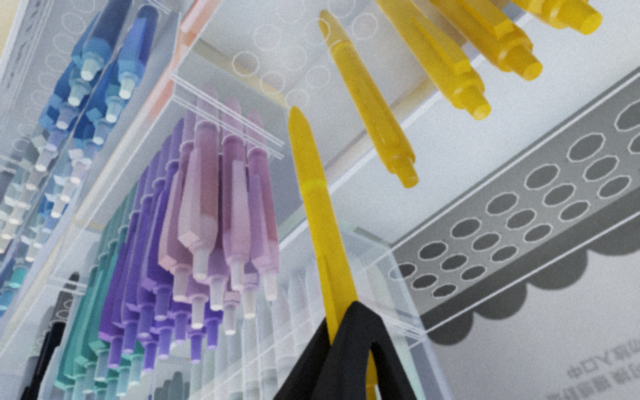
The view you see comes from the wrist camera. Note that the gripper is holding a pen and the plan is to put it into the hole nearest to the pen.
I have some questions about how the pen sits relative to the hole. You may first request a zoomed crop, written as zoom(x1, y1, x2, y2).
zoom(250, 50, 350, 150)
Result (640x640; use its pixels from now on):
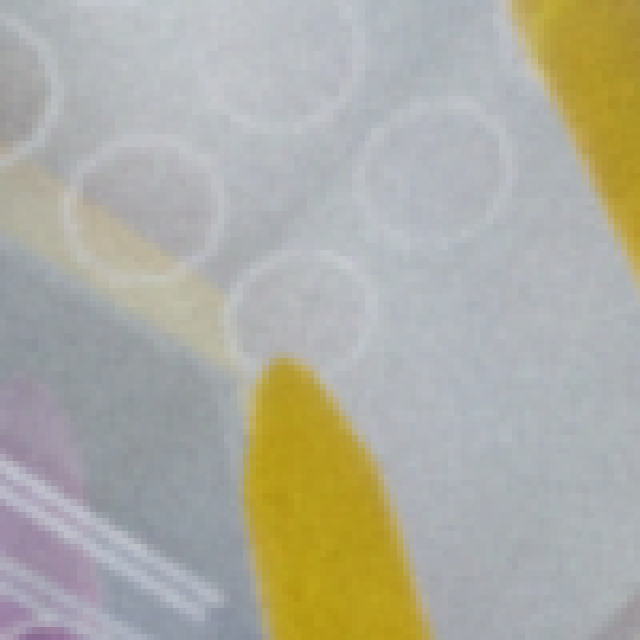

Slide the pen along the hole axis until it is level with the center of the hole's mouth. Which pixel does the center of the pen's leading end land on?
[266, 297]

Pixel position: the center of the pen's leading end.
[281, 366]

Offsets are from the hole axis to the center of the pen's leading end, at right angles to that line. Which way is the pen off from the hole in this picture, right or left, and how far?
Left, 2.2 mm

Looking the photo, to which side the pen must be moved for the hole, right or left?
Right

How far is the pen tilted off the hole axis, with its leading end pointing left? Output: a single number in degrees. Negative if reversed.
1

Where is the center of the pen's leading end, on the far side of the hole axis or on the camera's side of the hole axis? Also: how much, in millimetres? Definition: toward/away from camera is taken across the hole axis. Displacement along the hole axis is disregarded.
Camera's side, 2.6 mm

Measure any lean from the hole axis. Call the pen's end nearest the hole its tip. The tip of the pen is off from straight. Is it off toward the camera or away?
toward

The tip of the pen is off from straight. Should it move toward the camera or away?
away

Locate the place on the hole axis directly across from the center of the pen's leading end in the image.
[315, 387]

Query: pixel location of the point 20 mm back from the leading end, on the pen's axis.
[327, 550]

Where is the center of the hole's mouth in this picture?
[298, 318]

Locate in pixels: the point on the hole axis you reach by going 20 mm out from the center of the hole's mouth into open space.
[332, 458]
